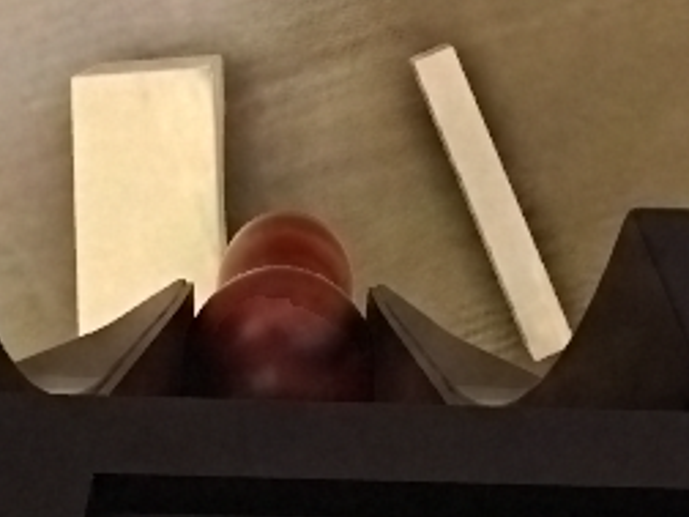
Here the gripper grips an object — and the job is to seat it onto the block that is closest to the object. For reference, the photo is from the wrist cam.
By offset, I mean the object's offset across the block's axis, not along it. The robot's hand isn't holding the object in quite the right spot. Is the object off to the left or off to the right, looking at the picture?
It's off to the right.

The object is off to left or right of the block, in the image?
Right

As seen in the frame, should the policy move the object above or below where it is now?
Above

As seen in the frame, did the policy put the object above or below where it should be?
Below

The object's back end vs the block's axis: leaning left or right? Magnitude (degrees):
left, 1 deg

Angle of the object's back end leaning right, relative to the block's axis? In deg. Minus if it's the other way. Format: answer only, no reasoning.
-1
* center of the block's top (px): (147, 229)
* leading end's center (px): (286, 277)
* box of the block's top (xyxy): [69, 65, 228, 400]
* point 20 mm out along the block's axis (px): (131, 257)
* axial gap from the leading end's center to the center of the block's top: 15.6 mm
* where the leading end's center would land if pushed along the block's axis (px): (286, 253)
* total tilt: 1 deg
